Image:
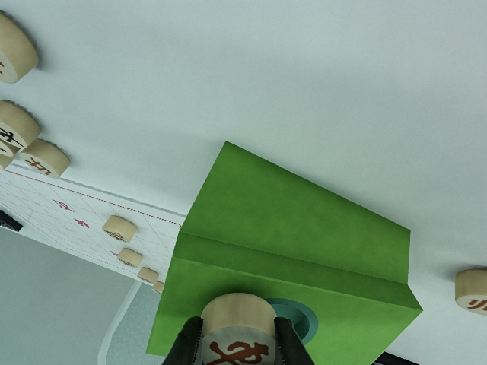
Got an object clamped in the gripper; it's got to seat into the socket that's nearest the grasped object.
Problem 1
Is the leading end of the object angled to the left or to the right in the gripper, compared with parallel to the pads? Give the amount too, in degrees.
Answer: 1° right
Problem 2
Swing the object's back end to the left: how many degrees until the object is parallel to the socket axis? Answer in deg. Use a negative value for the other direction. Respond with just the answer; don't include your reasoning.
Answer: -1
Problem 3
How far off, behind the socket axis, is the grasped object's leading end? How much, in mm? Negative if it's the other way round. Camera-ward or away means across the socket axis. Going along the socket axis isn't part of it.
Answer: -13.0
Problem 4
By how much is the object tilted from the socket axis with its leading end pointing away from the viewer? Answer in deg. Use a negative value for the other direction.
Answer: 5
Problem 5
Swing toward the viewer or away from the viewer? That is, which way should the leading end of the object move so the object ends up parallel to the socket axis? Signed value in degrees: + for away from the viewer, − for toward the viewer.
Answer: -5
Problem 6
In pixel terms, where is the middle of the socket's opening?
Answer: (271, 328)
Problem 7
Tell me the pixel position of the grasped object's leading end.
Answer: (239, 318)
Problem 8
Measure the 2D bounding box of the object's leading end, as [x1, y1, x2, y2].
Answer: [201, 291, 277, 343]
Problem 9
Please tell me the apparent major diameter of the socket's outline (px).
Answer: 76
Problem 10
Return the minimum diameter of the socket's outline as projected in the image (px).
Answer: 46
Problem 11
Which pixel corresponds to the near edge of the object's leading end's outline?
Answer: (236, 290)
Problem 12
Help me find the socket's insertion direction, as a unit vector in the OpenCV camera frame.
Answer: [-0.02, -0.51, 0.86]
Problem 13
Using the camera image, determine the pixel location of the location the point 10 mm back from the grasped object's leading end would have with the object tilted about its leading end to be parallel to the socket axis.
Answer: (239, 349)
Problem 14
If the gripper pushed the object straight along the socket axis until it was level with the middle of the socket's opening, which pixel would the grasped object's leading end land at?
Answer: (238, 307)
